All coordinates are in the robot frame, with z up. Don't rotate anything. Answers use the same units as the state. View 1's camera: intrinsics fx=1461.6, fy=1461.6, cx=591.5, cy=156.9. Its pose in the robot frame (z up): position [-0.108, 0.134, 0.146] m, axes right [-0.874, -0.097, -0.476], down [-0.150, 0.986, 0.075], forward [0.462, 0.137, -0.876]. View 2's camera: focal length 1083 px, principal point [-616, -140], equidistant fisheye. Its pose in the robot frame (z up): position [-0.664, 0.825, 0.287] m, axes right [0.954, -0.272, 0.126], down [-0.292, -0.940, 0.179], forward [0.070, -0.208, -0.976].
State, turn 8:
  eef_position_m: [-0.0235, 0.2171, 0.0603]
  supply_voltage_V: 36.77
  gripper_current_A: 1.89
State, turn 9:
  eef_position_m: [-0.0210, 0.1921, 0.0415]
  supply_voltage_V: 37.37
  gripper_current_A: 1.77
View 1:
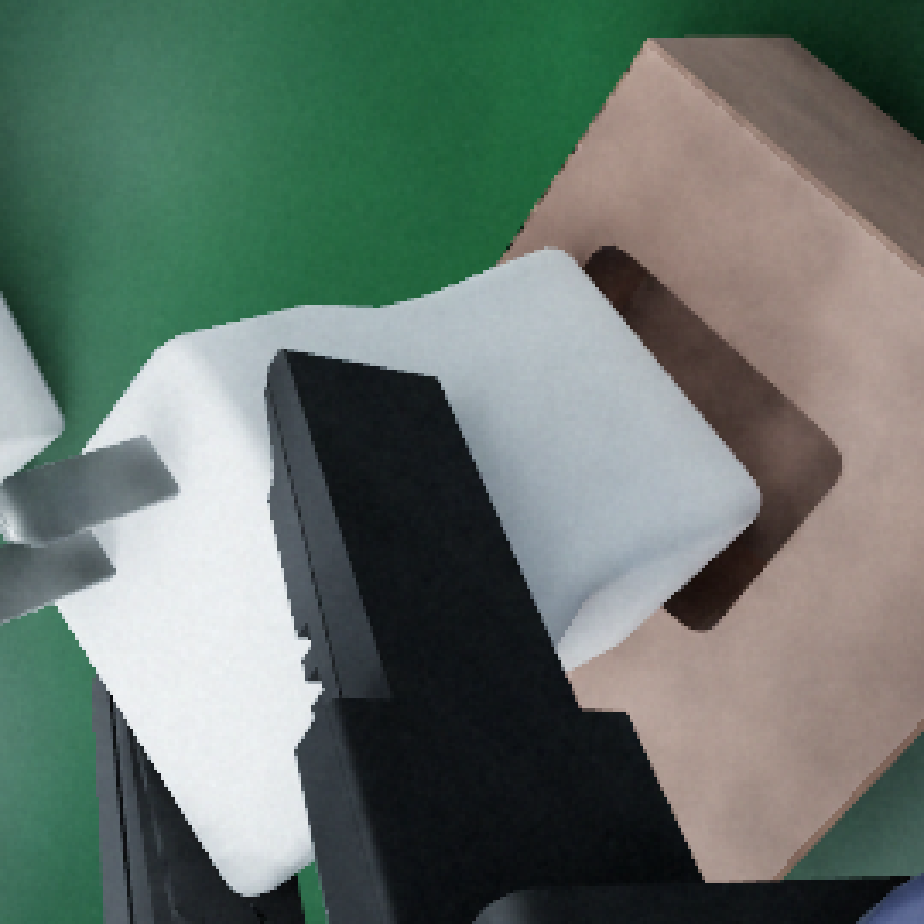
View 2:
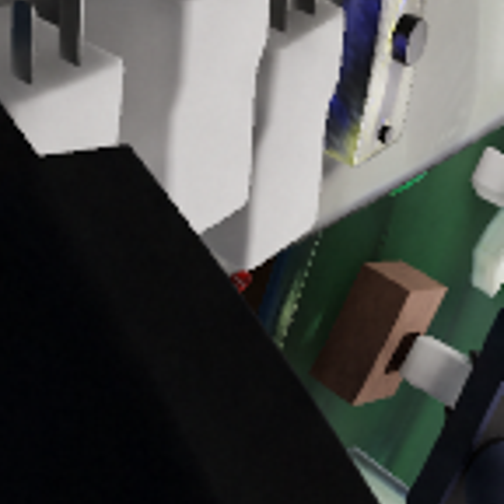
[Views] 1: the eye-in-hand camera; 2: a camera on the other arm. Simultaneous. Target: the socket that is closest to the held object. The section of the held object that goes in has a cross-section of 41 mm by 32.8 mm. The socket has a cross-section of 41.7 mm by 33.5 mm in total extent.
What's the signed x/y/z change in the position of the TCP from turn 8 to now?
[0.0025, -0.0250, -0.0188]

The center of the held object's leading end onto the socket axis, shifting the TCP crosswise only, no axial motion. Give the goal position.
[-0.0257, 0.1925, 0.0415]

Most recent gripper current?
1.77 A

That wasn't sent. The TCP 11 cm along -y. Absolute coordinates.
[-0.0210, 0.0821, 0.0415]
